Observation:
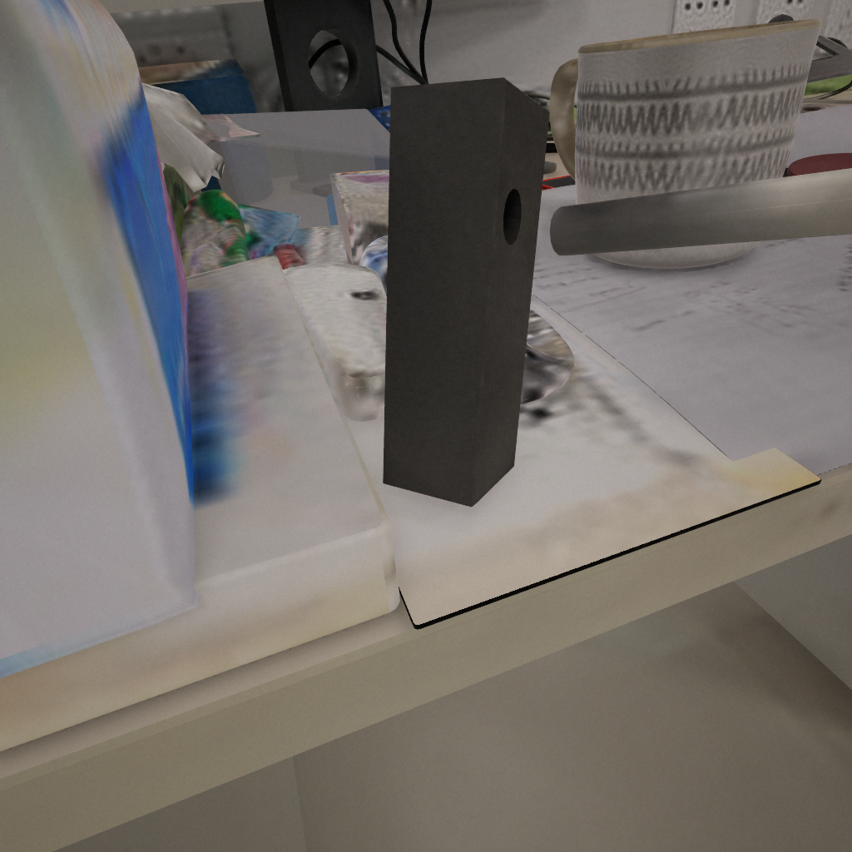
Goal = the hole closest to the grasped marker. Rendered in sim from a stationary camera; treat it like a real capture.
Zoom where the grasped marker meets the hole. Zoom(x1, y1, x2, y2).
zoom(430, 40, 750, 360)
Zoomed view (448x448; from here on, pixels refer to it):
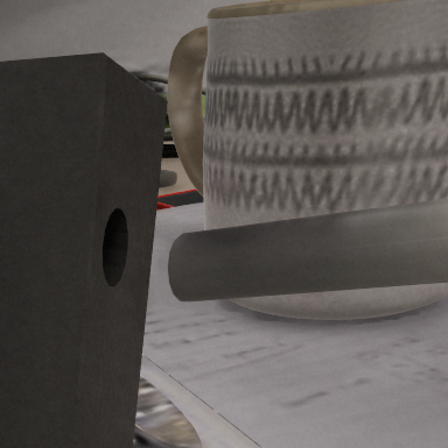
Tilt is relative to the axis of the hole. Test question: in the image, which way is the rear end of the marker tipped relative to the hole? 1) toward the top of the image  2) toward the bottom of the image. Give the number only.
1
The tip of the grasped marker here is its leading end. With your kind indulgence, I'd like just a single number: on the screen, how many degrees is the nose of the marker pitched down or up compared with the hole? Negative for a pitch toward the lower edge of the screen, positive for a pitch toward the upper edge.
-7°
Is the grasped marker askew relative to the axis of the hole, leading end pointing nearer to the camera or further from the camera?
Further
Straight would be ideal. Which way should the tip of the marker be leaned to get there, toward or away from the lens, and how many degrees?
Toward the lens, 10°
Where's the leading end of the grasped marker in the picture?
(179, 268)
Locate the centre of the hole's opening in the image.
(115, 248)
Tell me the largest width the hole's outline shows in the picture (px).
78
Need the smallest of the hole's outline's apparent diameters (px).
25
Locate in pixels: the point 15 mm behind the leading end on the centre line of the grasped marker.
(290, 257)
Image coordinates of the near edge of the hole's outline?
(102, 247)
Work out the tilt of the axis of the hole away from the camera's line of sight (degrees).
70
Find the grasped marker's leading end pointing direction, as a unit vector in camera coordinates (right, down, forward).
[-0.79, -0.11, 0.61]
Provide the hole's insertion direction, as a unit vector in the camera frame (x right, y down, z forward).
[-0.88, -0.18, 0.43]
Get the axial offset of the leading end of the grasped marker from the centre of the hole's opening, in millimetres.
9.5
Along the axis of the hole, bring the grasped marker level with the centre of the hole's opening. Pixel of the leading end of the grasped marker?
(114, 266)
